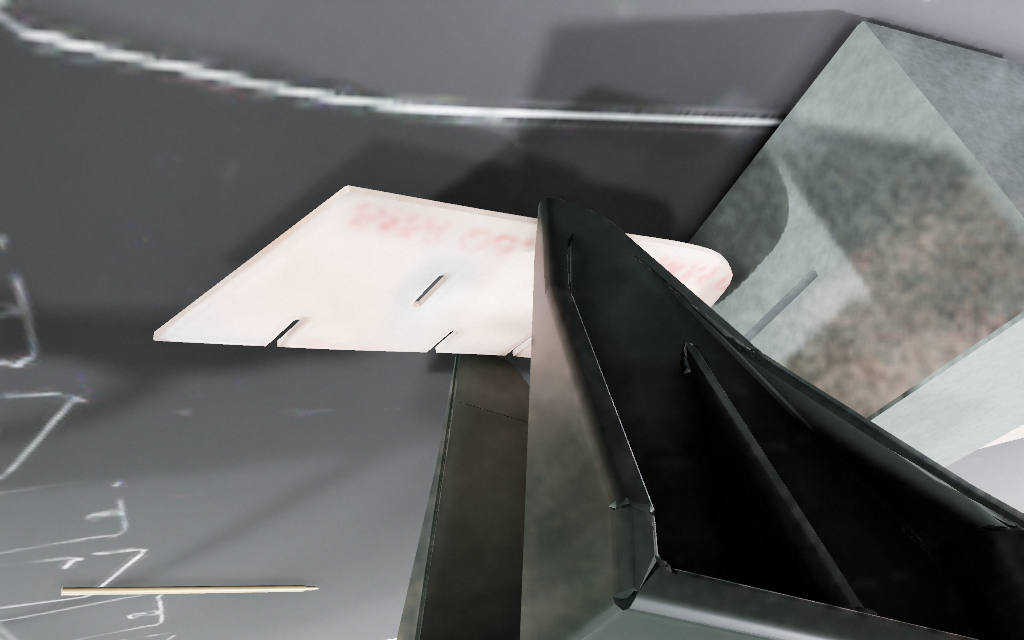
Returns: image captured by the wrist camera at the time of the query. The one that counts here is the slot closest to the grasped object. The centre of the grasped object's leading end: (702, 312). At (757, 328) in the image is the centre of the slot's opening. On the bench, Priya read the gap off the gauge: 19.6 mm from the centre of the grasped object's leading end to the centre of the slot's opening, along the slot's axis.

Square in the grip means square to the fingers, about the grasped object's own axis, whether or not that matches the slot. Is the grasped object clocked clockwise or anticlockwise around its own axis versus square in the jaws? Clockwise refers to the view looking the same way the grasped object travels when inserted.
clockwise

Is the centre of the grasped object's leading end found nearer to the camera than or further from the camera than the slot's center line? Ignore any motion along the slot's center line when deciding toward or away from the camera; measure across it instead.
nearer

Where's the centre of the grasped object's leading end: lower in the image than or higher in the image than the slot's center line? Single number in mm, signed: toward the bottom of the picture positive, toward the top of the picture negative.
-3.2

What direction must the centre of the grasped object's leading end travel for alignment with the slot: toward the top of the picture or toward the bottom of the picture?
down

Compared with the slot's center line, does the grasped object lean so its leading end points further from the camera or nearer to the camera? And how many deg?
0 degrees

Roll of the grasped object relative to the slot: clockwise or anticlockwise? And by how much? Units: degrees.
0 degrees

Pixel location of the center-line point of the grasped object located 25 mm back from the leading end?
(604, 307)

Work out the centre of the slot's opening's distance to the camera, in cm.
17.6 cm

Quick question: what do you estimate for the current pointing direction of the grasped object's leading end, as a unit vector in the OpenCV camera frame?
[0.92, 0.04, 0.39]

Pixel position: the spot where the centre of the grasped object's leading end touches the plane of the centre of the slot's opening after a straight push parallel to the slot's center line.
(772, 315)
